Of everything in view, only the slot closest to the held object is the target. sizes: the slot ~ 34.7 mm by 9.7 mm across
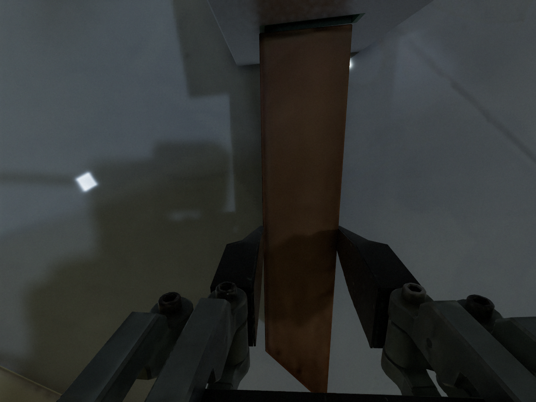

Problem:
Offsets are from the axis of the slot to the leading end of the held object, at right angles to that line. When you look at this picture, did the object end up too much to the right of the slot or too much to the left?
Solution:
left

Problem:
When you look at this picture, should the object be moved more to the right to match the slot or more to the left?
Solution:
right

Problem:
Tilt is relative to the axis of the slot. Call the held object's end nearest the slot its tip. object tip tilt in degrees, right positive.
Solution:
5.7

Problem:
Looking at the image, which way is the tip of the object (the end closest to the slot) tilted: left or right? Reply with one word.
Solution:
right
